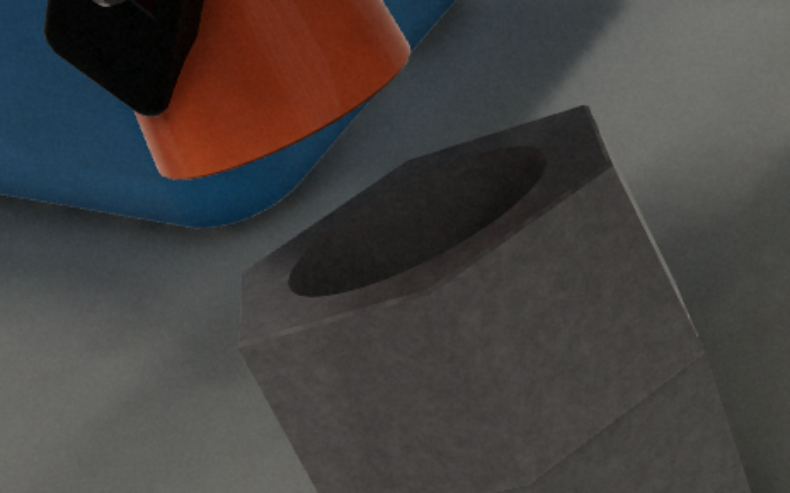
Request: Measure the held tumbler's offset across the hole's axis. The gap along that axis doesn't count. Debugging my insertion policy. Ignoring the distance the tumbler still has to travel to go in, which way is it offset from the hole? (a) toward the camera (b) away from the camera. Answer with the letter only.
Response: b

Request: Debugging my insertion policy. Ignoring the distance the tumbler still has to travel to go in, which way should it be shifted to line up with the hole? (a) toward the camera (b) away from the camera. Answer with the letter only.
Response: a

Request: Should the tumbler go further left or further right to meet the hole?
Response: right

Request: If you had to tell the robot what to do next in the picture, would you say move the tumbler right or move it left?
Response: I'd say move it right.
